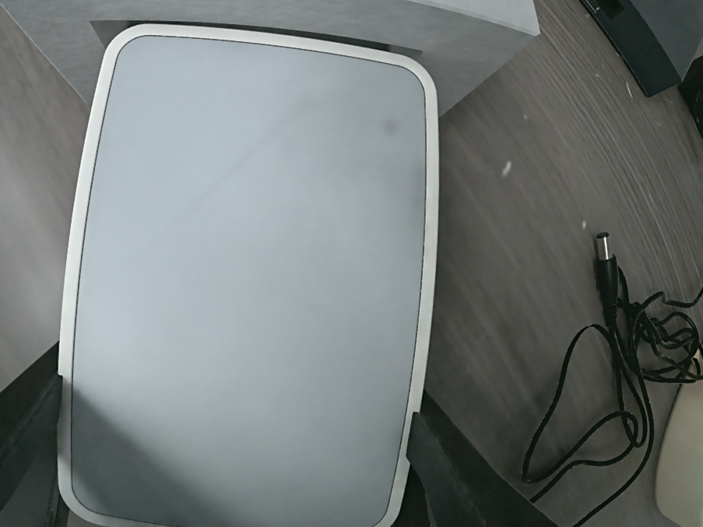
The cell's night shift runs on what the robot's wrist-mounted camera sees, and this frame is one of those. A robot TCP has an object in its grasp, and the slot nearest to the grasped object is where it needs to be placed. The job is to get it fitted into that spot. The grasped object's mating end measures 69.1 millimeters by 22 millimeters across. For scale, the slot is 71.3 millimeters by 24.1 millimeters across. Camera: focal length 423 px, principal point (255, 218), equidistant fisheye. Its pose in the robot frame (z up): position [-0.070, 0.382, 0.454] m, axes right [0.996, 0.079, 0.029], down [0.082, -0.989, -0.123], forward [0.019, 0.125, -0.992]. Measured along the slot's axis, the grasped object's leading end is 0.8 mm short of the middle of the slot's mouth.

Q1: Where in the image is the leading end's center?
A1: (272, 57)

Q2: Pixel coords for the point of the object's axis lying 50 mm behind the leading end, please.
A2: (250, 285)

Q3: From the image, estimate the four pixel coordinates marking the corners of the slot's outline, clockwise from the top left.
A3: (88, 20), (424, 51), (389, 94), (117, 69)

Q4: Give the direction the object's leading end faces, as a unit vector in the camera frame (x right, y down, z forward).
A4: [0.10, -0.99, 0.13]

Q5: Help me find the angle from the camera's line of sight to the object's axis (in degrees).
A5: 60°

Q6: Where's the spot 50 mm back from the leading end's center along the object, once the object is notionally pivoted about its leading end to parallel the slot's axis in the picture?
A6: (252, 285)

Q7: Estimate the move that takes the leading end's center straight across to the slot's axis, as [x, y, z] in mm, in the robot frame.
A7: [-4.2, 0.1, -0.7]

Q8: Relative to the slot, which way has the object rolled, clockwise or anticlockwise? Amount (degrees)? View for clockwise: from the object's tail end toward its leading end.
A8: clockwise, 2°

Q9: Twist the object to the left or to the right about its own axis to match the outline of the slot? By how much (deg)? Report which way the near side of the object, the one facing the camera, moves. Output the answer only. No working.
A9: left, 2°

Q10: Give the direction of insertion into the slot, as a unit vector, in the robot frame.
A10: [0.01, 1.00, 0.00]

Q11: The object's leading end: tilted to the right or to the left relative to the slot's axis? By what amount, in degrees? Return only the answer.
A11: 0°

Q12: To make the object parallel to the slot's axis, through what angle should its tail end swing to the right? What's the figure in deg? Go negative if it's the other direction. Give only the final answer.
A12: 0

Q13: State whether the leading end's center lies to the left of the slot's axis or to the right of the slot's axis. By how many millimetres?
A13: right, 4.2 mm

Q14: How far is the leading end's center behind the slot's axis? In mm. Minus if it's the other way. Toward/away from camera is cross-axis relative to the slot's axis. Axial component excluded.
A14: -0.7
